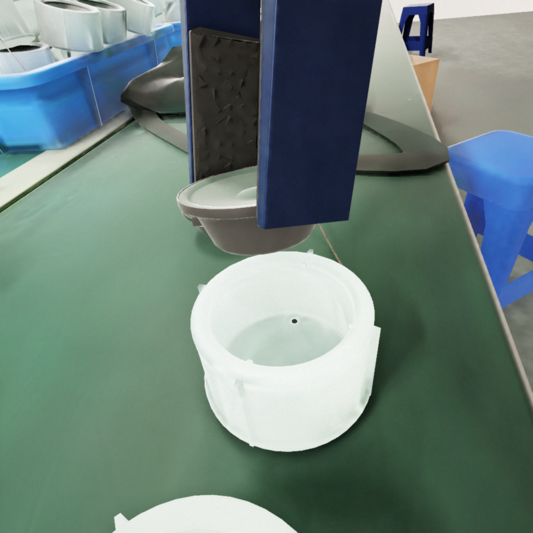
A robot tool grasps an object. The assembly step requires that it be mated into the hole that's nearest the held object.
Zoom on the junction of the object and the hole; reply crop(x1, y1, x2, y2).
crop(140, 170, 410, 440)
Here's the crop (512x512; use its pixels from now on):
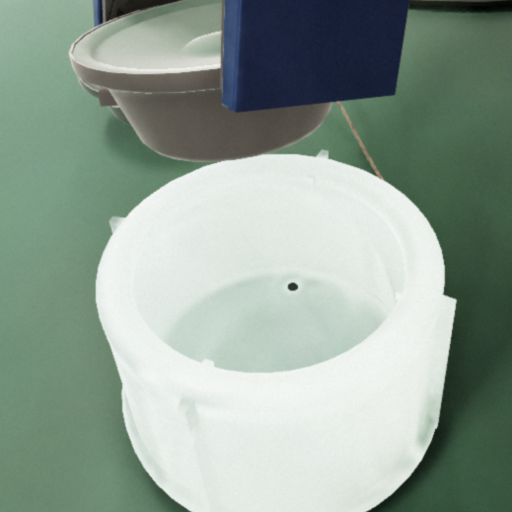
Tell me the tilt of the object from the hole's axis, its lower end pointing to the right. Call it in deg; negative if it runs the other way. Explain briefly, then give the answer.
Lower end at (235, 127)
10 mm back along its center line: (227, 75)
If it were straight, that would be at (229, 80)
The difference has a component of 1.9 px to the left
At about 5.7 px/mm, that's 1.9 / 5.7 = 0.3 mm
Its upper end leans asin(0.3 / 10) = 2° that way, so its lower end points to the right
=> 2
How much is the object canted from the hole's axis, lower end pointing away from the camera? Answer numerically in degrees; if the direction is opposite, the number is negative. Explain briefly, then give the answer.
If it were straight, the object would be seen about 56° from end-on
It's seen about 68° from end-on
Its upper end leans 68 - 56 = 12° further from the camera, so its lower end points nearer to the camera
=> -12
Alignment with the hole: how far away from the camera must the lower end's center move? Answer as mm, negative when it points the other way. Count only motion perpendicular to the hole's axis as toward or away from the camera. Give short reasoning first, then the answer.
Lower end at (235, 127), hole at (266, 255)
Gap along the axis ≈ 18.0 mm
Pushed straight in, it lands at (244, 202)
Its miss has a component of 55.1 px further from the camera
Scale that way ≈ 3.57 px/mm
Offset = 55.1 / 3.57 = 15.4 mm
=> -15.4
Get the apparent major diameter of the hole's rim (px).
276 px
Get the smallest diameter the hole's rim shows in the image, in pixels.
199 px
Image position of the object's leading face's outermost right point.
(326, 114)
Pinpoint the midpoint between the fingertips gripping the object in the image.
(221, 53)
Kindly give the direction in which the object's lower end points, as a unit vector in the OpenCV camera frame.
[0.14, 0.88, 0.45]
